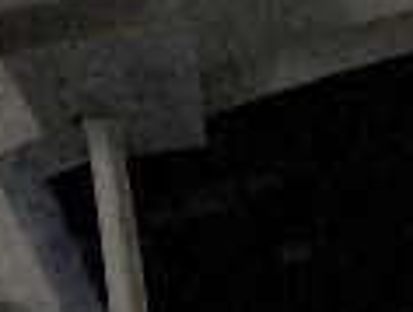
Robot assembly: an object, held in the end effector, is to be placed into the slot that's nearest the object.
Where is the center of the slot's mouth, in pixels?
(81, 120)
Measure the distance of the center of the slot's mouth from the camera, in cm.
24.6 cm
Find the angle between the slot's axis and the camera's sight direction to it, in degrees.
61
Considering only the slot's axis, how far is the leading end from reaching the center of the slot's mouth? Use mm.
2.3 mm
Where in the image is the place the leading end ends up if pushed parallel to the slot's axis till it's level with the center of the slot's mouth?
(101, 113)
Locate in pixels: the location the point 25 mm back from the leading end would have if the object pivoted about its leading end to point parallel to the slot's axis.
(110, 190)
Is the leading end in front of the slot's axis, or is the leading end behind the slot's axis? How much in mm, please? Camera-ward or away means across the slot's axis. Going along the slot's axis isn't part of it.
Unclear from this view: probably between 10.0 mm in front and 0.0 mm. I'd look again from closer, or from another side.
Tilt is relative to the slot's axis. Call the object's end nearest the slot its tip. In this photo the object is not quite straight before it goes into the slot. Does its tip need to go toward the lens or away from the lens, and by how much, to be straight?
Toward the lens, 20°
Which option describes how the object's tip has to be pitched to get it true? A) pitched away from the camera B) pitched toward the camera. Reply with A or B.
B
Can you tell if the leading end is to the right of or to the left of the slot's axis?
right
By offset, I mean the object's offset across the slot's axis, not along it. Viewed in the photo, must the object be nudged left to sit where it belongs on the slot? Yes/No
Yes
